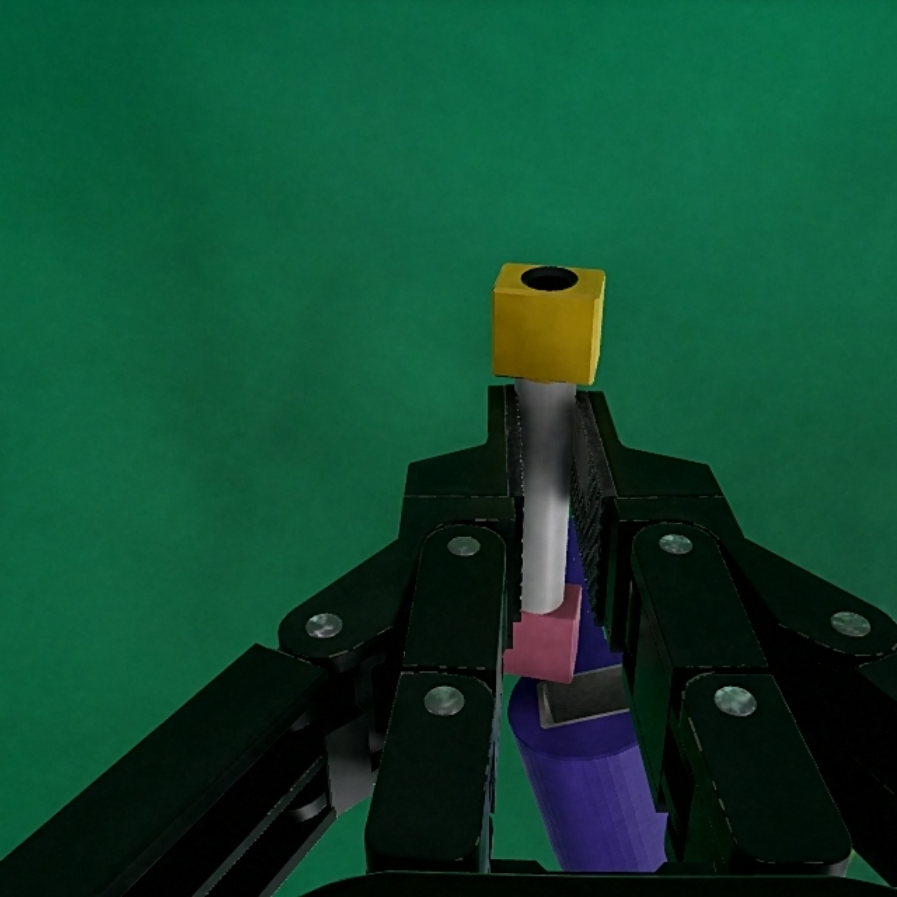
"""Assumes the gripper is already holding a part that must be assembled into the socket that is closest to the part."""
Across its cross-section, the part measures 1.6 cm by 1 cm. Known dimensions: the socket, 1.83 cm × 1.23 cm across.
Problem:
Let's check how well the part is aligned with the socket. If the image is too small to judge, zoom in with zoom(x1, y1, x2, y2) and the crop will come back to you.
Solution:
zoom(390, 340, 770, 720)
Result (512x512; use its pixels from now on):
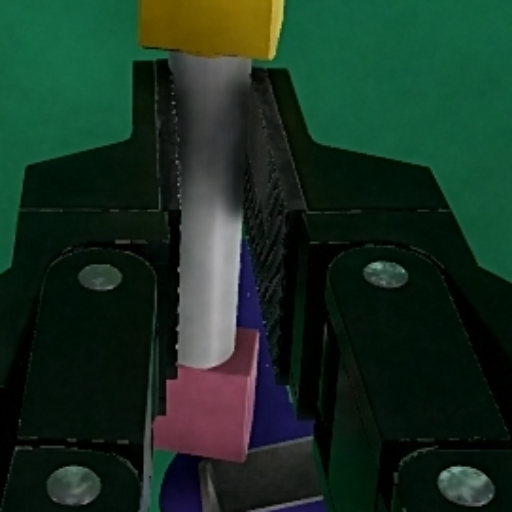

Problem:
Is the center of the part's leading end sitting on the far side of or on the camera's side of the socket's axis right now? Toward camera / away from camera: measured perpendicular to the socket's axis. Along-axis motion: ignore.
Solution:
far side

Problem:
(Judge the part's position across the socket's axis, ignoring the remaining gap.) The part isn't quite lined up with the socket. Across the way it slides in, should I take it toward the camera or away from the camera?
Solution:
toward

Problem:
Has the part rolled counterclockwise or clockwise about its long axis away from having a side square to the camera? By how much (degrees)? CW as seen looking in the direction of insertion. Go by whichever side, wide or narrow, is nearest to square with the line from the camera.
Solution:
7 degrees clockwise

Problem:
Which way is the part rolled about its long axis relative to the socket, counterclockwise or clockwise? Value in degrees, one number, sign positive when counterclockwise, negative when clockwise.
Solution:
-14

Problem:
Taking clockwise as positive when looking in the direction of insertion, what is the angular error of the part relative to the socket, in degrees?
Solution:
14°

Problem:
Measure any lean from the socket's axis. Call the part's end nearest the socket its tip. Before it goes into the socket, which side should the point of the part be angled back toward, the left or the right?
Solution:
It should be angled back toward the right.

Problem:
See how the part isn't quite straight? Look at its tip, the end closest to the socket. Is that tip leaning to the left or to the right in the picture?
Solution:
Left

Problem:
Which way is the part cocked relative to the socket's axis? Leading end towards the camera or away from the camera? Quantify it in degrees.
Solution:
10 degrees away

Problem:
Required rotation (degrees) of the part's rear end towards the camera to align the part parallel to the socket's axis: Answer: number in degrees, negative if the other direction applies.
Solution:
-10

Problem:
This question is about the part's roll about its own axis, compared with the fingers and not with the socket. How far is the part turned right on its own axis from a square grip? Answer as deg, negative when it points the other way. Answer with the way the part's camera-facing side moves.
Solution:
-12
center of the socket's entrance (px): [269, 476]
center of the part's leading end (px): [195, 431]
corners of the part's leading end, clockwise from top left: [148, 399], [253, 415], [244, 465], [136, 448]
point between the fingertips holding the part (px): [206, 127]
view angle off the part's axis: 43 degrees
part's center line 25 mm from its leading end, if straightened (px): [152, 295]
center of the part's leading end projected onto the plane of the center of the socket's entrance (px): [207, 470]
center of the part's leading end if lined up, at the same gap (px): [257, 437]
